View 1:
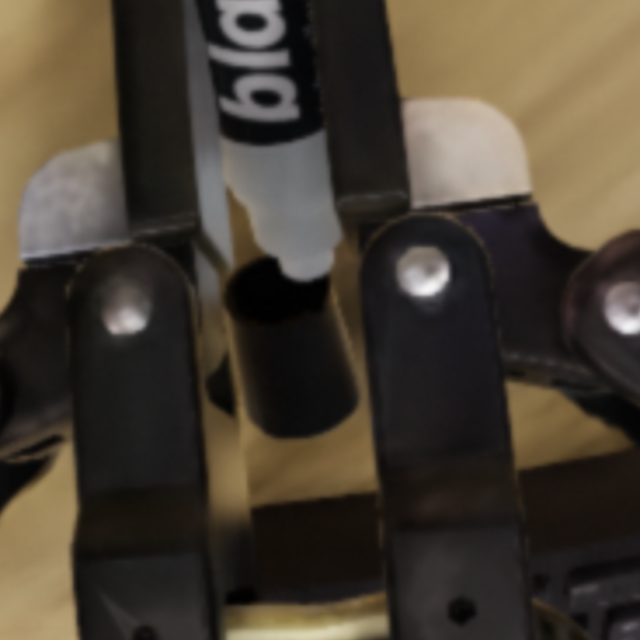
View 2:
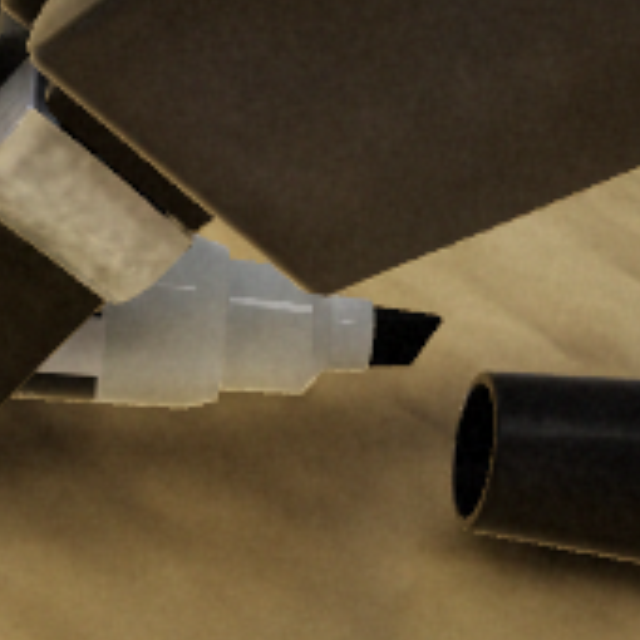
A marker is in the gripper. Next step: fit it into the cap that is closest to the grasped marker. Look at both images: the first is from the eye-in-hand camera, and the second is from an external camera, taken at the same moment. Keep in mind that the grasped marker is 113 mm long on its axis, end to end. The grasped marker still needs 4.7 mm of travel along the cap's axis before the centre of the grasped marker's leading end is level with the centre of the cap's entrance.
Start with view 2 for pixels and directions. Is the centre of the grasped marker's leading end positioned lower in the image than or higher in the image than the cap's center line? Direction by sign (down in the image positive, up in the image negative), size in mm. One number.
-10.7
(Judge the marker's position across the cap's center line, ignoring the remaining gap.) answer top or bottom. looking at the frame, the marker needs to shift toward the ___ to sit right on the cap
bottom
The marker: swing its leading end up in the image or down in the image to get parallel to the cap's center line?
Down
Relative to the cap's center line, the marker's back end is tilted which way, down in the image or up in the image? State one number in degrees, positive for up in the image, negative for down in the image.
-2
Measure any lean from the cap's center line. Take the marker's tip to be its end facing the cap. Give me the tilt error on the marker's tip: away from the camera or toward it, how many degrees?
Toward the camera, 2°
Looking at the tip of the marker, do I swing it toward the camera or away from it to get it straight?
Away
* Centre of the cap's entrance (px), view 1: (276, 289)
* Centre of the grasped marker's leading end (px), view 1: (316, 305)
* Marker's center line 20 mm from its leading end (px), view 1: (294, 188)
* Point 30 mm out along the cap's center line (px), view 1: (237, 124)
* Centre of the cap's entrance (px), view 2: (473, 450)
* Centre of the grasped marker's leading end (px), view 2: (439, 332)
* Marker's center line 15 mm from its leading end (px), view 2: (282, 320)
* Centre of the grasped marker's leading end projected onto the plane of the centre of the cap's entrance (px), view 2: (487, 338)
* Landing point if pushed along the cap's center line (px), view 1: (321, 328)
